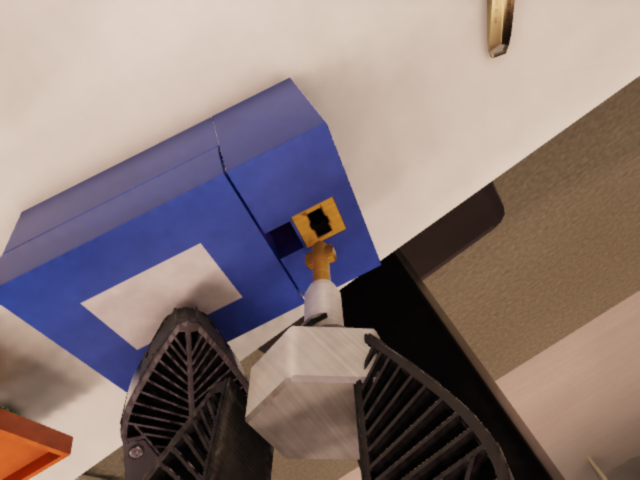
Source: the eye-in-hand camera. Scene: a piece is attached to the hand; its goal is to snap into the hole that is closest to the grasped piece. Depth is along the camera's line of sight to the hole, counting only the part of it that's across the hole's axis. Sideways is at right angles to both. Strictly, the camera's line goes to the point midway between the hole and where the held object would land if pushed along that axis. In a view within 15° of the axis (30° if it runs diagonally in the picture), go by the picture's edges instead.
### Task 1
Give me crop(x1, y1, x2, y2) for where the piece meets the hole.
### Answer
crop(250, 170, 400, 320)
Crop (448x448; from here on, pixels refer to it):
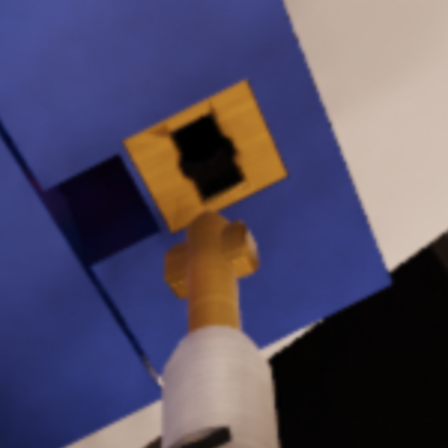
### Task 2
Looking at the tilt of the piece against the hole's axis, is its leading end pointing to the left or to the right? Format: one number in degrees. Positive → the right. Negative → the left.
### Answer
13.7
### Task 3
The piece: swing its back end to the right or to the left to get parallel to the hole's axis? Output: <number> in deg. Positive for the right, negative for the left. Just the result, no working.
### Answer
13.7
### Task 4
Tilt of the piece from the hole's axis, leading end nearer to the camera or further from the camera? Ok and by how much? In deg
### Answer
further, 6.3°
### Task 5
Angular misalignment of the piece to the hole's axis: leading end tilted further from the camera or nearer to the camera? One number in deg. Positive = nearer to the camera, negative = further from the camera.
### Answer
-6.3
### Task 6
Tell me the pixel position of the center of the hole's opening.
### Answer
(208, 159)
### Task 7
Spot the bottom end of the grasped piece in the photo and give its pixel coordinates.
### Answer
(208, 218)
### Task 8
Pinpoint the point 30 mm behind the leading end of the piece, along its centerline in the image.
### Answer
(217, 385)
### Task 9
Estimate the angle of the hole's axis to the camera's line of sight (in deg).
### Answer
38.6°
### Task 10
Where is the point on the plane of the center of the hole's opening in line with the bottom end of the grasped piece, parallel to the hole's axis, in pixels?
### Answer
(187, 175)
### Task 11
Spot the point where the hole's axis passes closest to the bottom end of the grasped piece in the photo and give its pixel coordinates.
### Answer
(230, 202)
